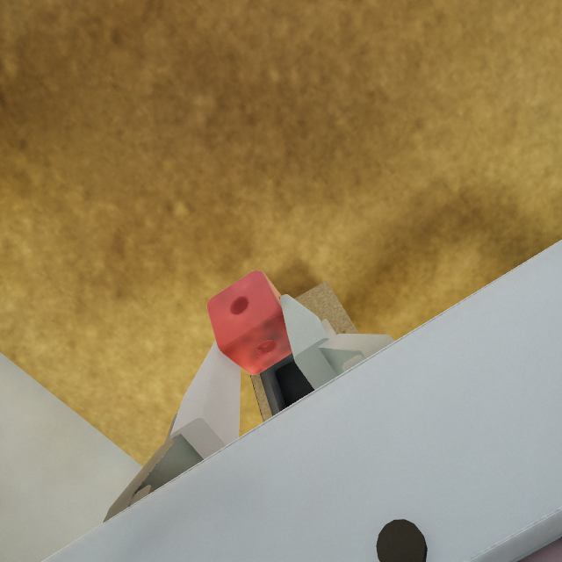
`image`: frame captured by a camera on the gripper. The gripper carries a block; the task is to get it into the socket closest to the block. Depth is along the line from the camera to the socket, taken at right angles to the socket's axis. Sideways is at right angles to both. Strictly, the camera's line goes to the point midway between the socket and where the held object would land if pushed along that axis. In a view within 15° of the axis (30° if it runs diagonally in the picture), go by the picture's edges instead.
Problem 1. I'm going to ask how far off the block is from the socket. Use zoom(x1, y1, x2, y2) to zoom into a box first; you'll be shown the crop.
zoom(180, 290, 370, 480)
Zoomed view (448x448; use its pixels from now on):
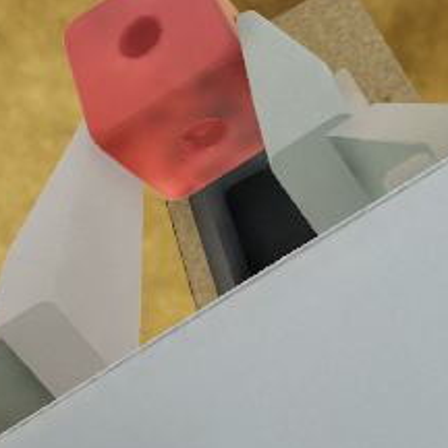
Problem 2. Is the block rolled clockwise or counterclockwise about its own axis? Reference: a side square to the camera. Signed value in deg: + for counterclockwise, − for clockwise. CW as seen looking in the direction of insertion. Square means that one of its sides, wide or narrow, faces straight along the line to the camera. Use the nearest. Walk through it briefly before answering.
Across its leading end, its midline runs from [154, 150] to [275, 74]
Square to the camera, that would run from [162, 164] to [265, 61]
So it's rolled about 16° clockwise
So: -16
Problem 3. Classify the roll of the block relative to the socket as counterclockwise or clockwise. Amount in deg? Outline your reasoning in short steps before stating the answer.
Across its leading end, its midline runs from [154, 150] to [275, 74]
Matched to the socket, that would run from [153, 147] to [276, 77]
So it's rolled about 3° counterclockwise
So: 3 deg counterclockwise
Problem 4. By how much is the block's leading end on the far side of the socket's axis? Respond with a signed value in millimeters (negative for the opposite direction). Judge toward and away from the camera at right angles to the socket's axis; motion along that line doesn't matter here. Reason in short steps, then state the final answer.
Leading end at [214, 112], socket at [285, 192]
Gap along the axis ≈ 22.9 mm
Pushed straight in, it lands at [254, 156]
Its miss has a component of 48.2 px farther from the camera
Scale that way ≈ 3.59 px/mm
Offset = 48.2 / 3.59 = 13.4 mm
So: 13.4
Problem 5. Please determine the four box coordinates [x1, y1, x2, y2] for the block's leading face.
[136, 26, 304, 209]
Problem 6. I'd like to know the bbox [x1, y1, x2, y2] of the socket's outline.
[196, 95, 390, 302]
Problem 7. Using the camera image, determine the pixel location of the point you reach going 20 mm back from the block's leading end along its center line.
[171, 68]
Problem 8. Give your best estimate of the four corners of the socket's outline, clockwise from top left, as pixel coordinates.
[196, 166], [324, 95], [390, 223], [240, 302]
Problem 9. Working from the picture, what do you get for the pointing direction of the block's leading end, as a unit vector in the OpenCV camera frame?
[0.42, 0.57, 0.70]
